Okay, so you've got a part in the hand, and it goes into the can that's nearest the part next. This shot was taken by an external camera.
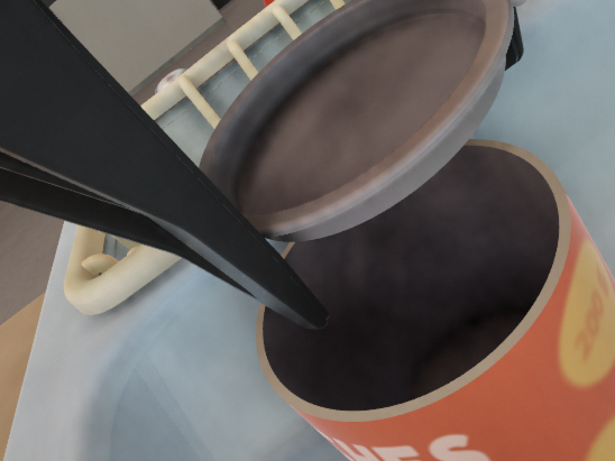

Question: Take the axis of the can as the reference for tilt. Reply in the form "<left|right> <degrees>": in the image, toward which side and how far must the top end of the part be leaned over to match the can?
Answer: right 2
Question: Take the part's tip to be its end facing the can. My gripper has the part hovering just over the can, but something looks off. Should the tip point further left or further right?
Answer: Further left.
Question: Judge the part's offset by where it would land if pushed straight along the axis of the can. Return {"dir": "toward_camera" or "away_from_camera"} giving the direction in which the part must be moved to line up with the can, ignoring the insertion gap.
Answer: {"dir": "toward_camera"}
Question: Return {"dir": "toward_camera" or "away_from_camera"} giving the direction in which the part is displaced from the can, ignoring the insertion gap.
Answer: {"dir": "away_from_camera"}
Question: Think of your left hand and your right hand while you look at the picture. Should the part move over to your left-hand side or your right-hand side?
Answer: It should move over to the left-hand side.
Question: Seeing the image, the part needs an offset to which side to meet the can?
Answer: The left
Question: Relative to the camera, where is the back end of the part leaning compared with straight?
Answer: Toward the camera
